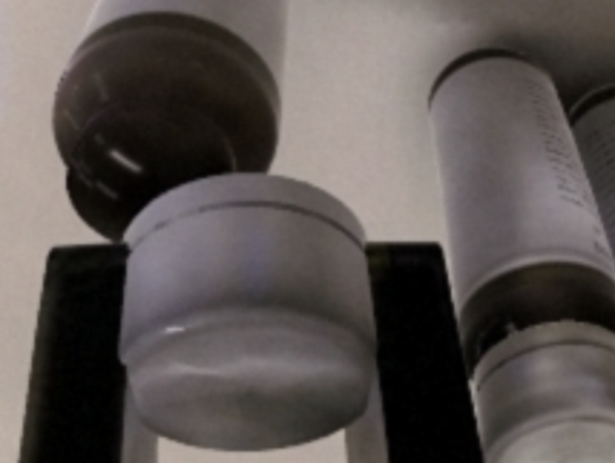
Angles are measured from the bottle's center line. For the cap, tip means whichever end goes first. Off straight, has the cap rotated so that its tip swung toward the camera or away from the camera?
Toward the camera
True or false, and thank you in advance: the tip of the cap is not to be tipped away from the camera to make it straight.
False
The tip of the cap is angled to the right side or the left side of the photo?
It is angled to the left side.
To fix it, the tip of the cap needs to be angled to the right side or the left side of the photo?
It needs to be angled to the right side.
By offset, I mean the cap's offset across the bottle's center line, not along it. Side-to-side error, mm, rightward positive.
10 mm
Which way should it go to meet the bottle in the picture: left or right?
Left
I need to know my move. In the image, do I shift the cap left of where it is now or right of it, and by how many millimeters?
Left of it, 10 mm
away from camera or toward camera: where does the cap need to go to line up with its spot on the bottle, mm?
away from camera, 3 mm
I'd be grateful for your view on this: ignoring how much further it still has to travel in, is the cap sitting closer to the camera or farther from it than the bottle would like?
closer
